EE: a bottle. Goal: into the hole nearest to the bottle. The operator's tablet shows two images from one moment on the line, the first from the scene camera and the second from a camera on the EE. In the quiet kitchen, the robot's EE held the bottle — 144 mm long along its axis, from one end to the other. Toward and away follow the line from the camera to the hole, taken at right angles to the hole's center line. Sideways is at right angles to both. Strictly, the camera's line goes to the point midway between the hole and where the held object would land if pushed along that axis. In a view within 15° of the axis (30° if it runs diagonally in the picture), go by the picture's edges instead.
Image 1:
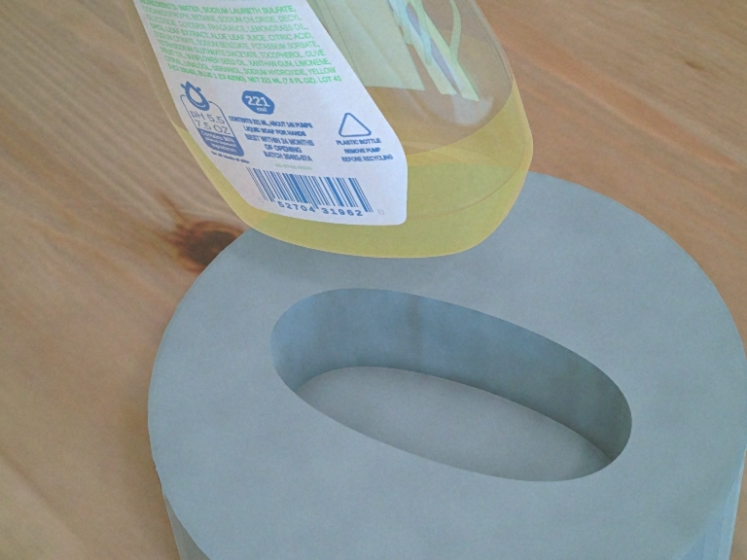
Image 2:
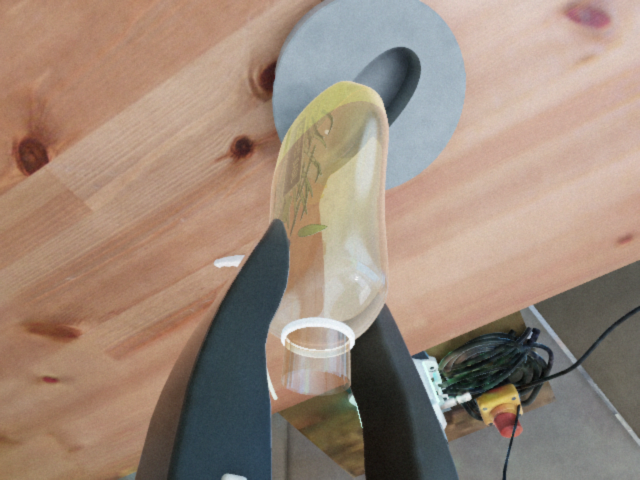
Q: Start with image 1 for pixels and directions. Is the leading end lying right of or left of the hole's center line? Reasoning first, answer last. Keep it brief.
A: Leading end at [379, 190], hole at [446, 380]
Gap along the axis ≈ 27.4 mm
Pushed straight in, it lands at [387, 277]
Its miss has a component of 50.5 px left
Scale that way ≈ 4.82 px/mm
Offset = 50.5 / 4.82 = 10.5 mm
Final answer: Left
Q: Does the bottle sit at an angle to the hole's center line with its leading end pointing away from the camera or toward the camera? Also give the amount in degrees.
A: Toward, 5°
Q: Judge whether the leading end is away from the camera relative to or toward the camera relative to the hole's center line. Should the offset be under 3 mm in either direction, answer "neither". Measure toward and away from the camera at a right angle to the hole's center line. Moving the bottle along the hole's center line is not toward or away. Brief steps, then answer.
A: Image 1: leading end at [379, 190], hole at [446, 380]
Image 2: leading end at [327, 129], hole at [370, 106]
Let g be the gap along the axis, d the offset away from image 1's camera, and s the offset to the right in image 1
s ≈ -10.5 mm
In image 1 it looks 38.8 mm out along the axis: 0.6 g + 0.8 d + 0.02 s = 38.8
In image 2 it looks -5.9 mm out along the axis: 0.32 g - 0.74 d - 0.6 s = -5.9
Solving: g = 27.3 mm, d = 28.3 mm
Final answer: Away
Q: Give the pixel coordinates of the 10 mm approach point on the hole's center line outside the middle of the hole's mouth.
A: [444, 350]
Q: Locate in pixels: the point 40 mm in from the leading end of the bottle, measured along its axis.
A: [309, 42]
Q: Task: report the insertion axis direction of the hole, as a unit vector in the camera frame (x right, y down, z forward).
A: [0.06, 0.64, 0.77]
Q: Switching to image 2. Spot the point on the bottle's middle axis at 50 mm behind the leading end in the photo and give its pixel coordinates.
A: [323, 186]
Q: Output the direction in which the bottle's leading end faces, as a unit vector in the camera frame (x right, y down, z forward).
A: [0.05, -0.74, 0.67]
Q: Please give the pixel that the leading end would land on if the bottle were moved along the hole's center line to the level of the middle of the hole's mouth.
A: [322, 116]
